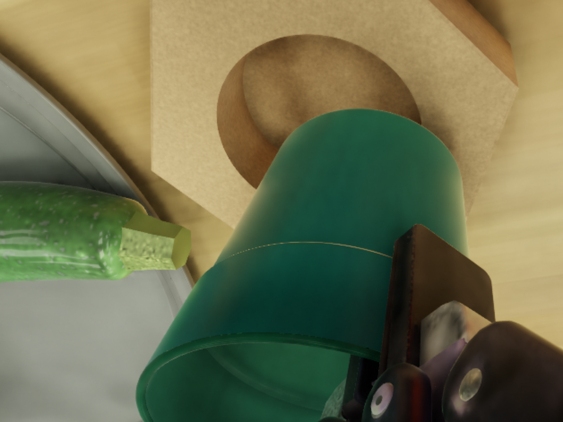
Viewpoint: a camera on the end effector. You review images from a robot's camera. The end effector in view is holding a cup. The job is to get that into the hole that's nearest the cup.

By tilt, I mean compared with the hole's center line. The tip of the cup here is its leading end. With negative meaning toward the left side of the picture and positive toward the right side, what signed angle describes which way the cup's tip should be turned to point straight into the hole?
+2°
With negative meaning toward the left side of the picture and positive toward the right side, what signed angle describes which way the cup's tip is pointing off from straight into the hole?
-2°
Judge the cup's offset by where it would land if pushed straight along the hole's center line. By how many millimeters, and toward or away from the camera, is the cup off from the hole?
7.5 mm away from the camera.
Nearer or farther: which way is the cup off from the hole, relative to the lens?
Farther
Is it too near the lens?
No
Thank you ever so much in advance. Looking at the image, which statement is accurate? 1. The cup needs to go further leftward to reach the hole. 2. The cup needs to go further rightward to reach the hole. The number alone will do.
1
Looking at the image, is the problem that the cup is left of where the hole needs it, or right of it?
It's right of it.
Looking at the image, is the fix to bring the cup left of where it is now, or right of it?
The fix is to bring it left.
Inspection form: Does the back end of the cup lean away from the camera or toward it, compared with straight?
The back end leans 7° away from the camera.
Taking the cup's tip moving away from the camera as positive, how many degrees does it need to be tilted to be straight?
7°
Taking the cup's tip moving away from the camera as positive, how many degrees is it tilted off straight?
-7°
